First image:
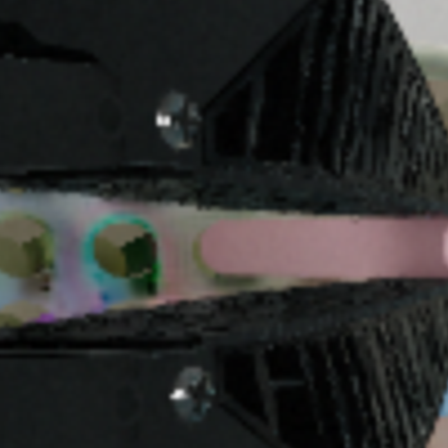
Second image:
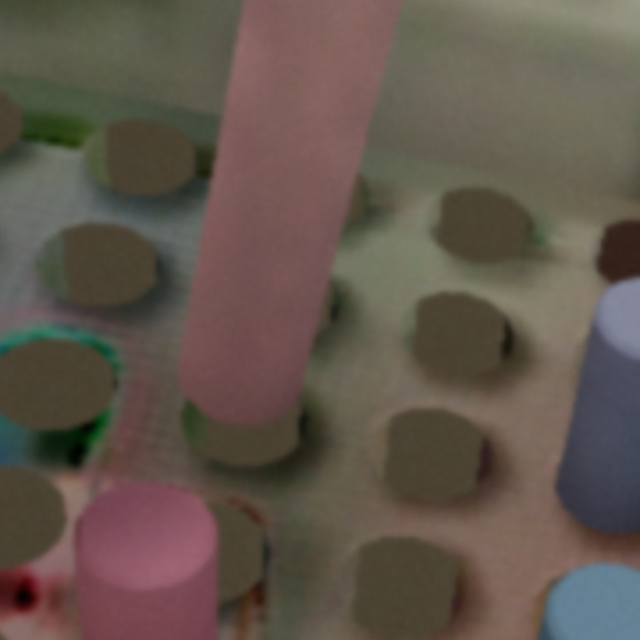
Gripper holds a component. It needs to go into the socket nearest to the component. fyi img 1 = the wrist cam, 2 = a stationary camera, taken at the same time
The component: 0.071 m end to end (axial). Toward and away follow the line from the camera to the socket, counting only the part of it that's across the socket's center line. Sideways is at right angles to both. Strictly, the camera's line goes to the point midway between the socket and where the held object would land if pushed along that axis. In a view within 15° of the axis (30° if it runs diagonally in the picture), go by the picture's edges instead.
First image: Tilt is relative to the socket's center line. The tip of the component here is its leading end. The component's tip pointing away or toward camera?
toward
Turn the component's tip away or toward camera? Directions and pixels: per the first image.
away
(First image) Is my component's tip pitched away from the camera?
No.
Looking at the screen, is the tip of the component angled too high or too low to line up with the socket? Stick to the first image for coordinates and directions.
Too high
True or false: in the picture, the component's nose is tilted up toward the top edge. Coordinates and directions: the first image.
True
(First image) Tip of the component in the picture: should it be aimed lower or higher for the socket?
lower
